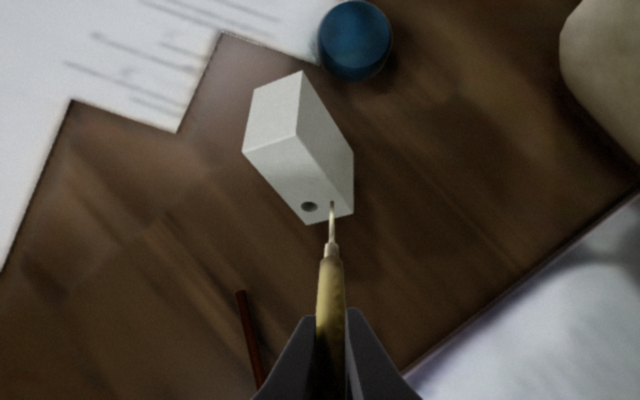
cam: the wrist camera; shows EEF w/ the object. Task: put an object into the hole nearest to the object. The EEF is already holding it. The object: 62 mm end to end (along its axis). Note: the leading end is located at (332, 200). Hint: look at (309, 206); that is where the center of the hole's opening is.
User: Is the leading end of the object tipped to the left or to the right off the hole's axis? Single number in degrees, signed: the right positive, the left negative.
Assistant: -1

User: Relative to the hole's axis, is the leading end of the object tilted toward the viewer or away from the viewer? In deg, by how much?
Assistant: Toward, 2°

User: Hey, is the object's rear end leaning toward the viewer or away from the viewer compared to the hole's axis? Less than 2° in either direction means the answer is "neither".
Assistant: neither

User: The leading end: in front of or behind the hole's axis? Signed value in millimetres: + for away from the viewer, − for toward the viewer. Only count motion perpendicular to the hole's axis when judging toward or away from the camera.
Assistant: -5
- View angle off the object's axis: 54°
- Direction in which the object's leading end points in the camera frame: [0.02, -0.81, 0.59]
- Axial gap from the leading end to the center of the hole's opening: 1 mm
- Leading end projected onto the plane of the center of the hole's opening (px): (332, 198)
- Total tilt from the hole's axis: 2°
